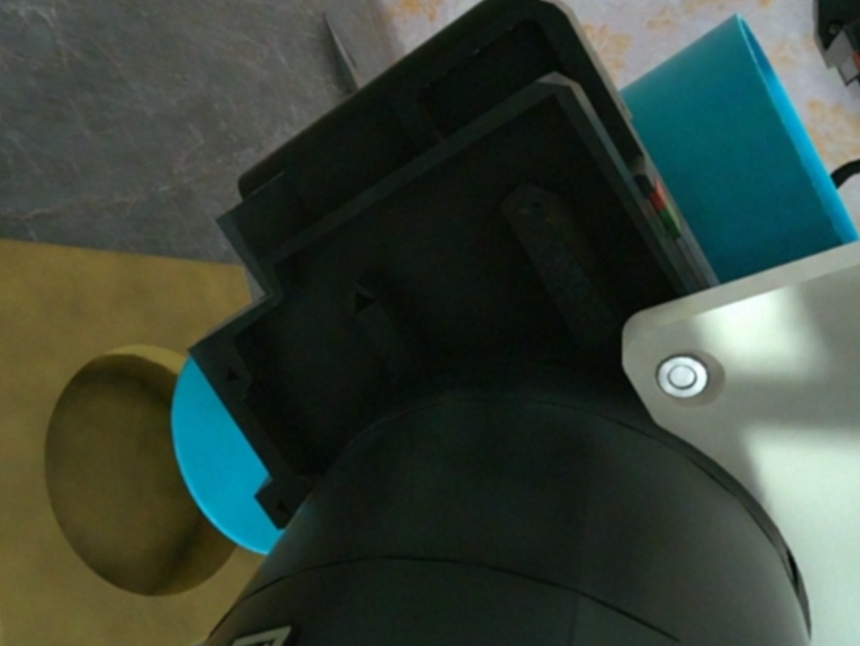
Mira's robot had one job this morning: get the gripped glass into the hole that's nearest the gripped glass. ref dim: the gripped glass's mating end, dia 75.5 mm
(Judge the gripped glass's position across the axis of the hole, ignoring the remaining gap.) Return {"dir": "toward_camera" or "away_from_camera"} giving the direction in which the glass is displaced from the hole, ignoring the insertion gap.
{"dir": "away_from_camera"}
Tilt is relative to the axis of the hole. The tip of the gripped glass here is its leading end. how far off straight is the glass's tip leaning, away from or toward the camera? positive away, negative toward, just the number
+6°
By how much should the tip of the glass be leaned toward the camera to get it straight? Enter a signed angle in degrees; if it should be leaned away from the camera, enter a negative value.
6°
